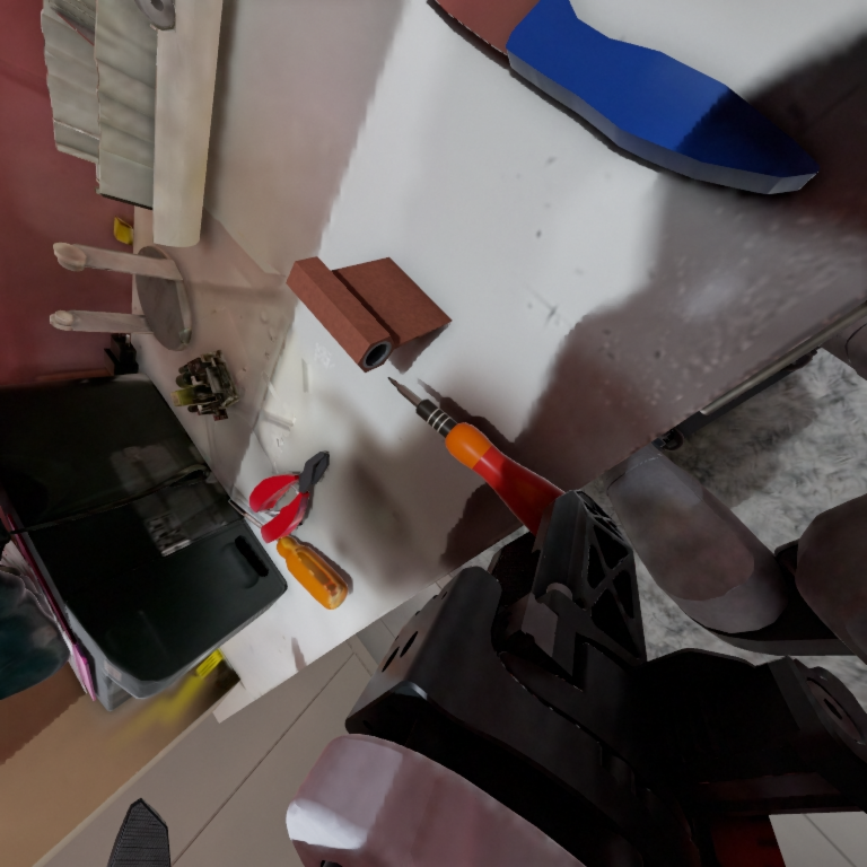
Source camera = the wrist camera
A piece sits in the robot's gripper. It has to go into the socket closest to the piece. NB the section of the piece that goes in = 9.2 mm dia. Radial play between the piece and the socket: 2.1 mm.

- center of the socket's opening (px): (377, 355)
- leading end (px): (388, 377)
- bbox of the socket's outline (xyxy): [365, 343, 388, 366]
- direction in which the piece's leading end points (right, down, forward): [-0.74, -0.64, 0.21]
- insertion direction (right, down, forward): [-0.65, -0.74, 0.18]
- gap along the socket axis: 7.2 mm
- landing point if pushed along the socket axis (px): (379, 367)
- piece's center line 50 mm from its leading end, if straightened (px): (455, 453)
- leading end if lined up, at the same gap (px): (387, 366)

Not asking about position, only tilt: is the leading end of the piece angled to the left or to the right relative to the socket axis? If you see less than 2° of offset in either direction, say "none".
left

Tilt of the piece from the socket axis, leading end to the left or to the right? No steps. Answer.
left

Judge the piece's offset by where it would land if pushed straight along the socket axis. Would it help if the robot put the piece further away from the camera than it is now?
No

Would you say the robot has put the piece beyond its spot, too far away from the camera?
Yes

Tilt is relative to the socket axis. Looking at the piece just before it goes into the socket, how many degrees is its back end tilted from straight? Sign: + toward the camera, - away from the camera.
+2°

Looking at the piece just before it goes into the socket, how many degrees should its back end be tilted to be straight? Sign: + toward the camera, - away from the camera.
-2°
